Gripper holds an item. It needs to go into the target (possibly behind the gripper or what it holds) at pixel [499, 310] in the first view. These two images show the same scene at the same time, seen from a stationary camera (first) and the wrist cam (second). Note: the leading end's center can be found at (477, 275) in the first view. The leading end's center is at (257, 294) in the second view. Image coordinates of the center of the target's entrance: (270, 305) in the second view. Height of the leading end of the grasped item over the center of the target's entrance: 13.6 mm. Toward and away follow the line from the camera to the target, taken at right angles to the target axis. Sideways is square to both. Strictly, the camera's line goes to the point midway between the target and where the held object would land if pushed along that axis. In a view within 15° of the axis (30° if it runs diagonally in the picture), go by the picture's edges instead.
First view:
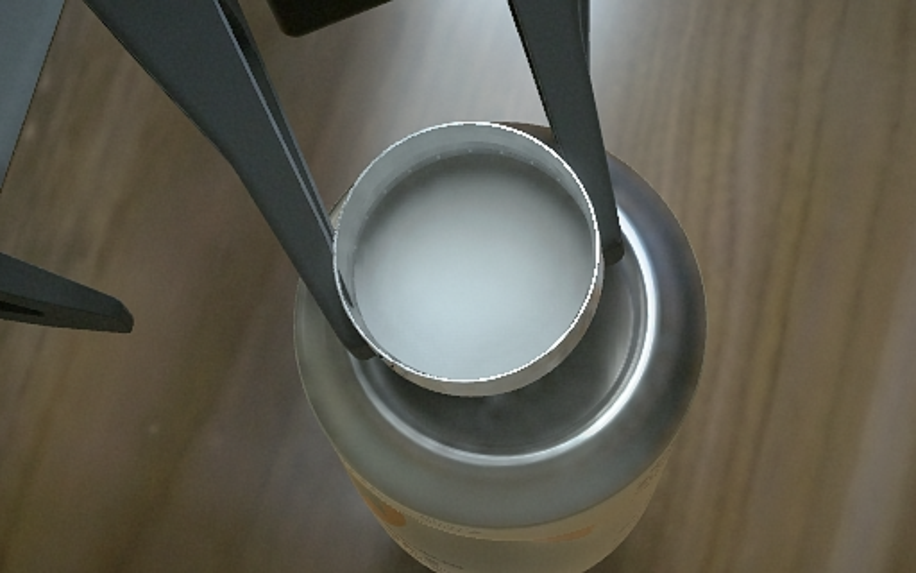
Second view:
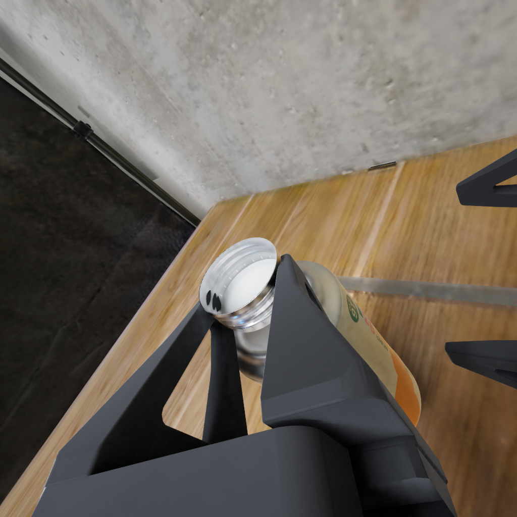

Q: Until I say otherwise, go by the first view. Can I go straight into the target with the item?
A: Not yet. Swing the item's rear end 5° right, pivoting on its leading end. Move the item 3.1 mm right and 2.6 mm down in the image. Then slide it straight in.
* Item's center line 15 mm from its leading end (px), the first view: (466, 253)
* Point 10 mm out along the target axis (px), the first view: (498, 297)
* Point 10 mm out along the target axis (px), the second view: (258, 295)
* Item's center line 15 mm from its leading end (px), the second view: (238, 275)
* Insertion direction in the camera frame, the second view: [0.59, 0.59, 0.55]
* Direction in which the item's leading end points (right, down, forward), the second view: [0.53, 0.61, 0.60]
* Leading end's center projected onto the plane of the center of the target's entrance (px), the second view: (274, 310)
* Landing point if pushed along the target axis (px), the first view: (479, 294)
